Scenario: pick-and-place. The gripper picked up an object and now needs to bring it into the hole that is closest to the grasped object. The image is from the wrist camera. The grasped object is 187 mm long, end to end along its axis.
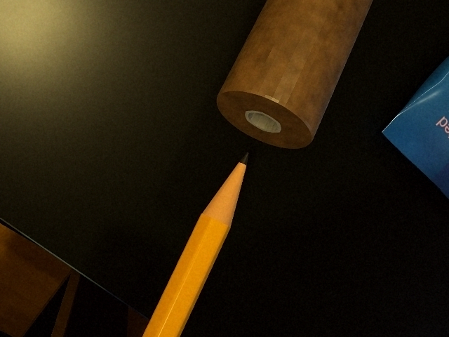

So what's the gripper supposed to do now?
Tilt the object's tail end 7 degrees toward the viewer, pivoting on its leading end. Shift the object 4.1 mm away from the viewer. Then push it straight in.
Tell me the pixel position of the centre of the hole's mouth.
[262, 121]
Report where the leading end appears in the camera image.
[248, 152]
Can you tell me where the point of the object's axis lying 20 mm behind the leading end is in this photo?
[210, 233]
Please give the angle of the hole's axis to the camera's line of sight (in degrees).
66 degrees
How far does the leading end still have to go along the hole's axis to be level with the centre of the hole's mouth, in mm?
10.2 mm
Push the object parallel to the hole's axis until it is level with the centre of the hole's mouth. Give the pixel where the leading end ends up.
[265, 115]
